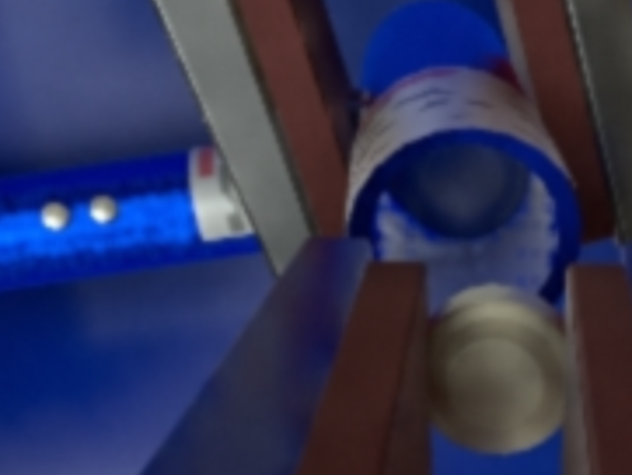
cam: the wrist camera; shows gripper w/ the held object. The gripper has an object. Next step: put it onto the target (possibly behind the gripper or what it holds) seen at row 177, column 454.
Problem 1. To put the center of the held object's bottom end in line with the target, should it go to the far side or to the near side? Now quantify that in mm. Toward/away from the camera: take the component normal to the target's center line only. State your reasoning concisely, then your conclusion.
Leading end at (497, 360), target at (454, 177)
Gap along the axis ≈ 17.1 mm
Pushed straight on, it lands at (483, 267)
Its miss has a component of 92.7 px to the far side
Scale that way ≈ 14.91 px/mm
Offset = 92.7 / 14.91 = 6.2 mm
Answer: 6.2 mm to the near side

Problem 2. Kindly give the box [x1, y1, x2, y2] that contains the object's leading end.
[416, 282, 578, 434]

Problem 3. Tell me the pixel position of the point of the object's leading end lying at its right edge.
(578, 352)

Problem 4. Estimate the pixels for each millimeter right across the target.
15.5

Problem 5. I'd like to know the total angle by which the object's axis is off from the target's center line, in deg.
5
